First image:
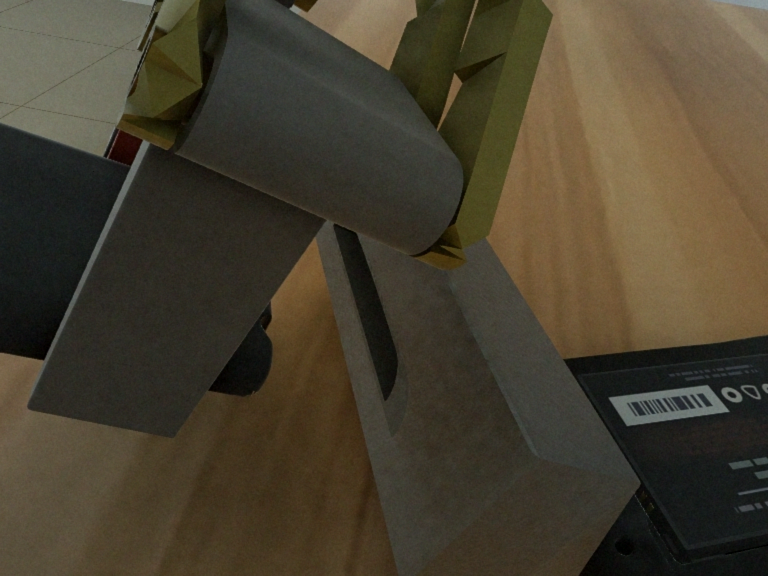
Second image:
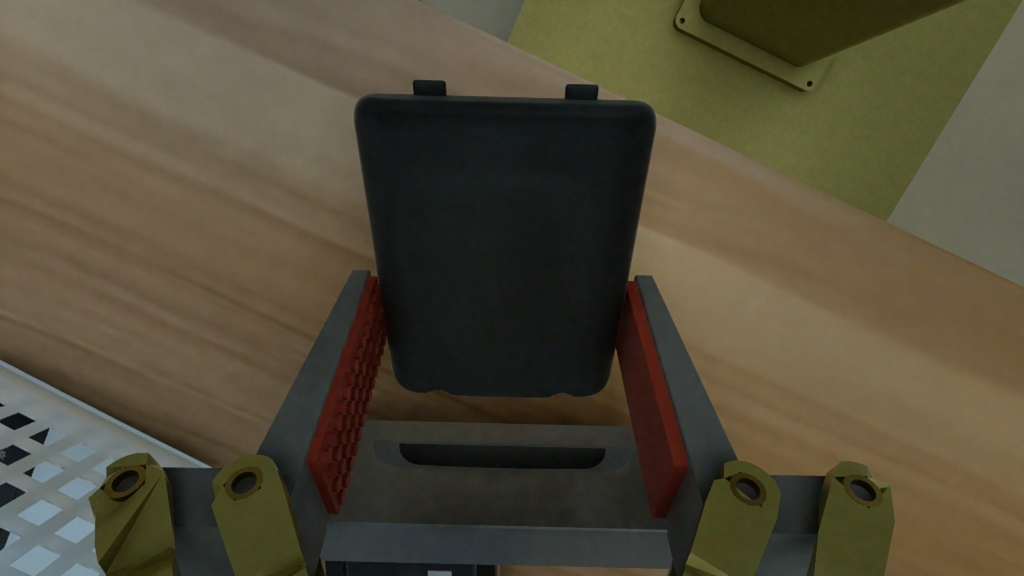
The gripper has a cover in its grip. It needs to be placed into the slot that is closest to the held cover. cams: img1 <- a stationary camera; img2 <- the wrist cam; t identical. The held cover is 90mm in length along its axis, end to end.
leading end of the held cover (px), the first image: (267, 285)
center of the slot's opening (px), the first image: (362, 286)
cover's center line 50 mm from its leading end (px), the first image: (22, 216)
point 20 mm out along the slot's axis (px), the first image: (289, 259)
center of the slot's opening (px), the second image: (502, 456)
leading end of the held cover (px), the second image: (500, 393)
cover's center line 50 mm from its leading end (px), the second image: (502, 253)
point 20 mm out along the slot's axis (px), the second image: (503, 417)
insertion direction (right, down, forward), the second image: [-0.02, 0.78, 0.63]
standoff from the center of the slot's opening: 22 mm
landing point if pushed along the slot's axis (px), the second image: (500, 435)
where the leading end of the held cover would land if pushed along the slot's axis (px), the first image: (347, 312)
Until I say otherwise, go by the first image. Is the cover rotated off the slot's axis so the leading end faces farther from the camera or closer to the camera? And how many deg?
closer, 2°
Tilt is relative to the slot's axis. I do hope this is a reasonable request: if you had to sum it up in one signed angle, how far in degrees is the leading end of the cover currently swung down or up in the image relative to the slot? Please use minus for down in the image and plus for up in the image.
+3°
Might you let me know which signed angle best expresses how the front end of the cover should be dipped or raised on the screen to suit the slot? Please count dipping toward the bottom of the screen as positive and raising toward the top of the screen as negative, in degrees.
+3°
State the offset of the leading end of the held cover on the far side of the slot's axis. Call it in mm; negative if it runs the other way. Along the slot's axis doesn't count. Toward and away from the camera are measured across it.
3
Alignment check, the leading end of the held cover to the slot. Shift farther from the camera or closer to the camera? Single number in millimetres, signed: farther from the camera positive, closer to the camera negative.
-3
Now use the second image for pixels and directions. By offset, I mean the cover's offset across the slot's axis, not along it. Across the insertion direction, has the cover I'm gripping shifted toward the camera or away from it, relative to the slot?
It has shifted away from the camera.
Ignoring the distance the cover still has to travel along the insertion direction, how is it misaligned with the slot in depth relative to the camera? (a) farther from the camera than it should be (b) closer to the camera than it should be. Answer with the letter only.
a
